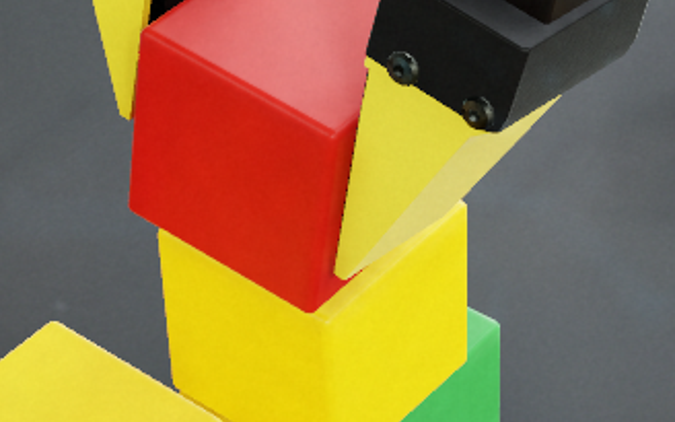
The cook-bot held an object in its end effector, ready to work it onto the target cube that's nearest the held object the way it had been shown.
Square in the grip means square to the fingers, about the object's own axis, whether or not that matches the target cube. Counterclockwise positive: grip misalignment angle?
+2°
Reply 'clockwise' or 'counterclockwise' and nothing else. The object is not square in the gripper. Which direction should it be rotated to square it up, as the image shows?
clockwise
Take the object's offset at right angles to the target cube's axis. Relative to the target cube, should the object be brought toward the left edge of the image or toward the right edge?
It should be brought toward the right edge.
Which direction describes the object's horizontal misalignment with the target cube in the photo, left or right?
Left
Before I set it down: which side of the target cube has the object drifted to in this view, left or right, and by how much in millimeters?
Left, 3.4 millimeters
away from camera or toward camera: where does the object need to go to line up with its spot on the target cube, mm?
away from camera, 4.4 mm
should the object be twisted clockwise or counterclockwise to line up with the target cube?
clockwise
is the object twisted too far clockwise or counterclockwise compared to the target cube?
counterclockwise
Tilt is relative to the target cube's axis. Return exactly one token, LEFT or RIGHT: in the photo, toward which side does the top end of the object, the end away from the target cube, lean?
RIGHT
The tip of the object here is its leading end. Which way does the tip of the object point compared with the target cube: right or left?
Left
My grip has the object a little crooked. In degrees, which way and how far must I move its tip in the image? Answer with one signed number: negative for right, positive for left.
-8°
